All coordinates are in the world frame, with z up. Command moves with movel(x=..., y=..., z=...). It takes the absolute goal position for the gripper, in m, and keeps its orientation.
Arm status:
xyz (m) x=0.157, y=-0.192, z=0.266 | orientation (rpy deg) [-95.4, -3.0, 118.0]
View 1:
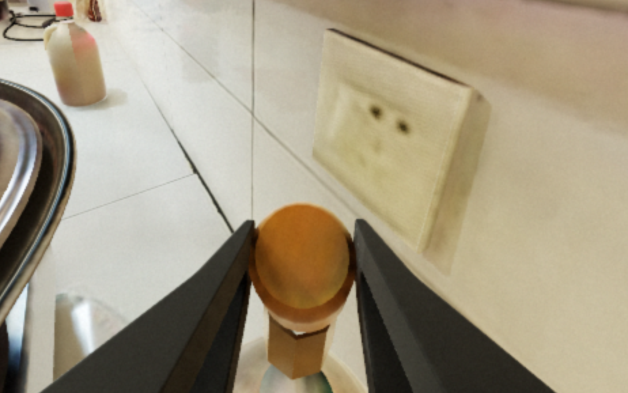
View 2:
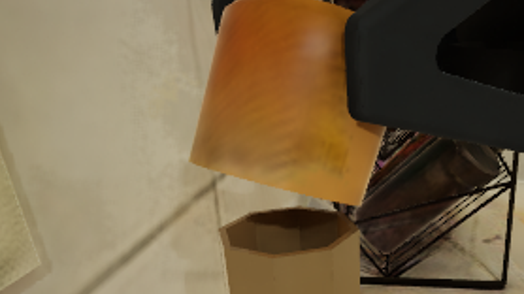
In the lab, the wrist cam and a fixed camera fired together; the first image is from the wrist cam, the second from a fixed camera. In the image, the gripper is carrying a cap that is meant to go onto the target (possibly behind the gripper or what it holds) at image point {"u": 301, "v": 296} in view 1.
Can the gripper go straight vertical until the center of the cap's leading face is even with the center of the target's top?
movel(x=0.157, y=-0.192, z=0.256)
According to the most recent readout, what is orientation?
[-95.4, -3.0, 118.0]
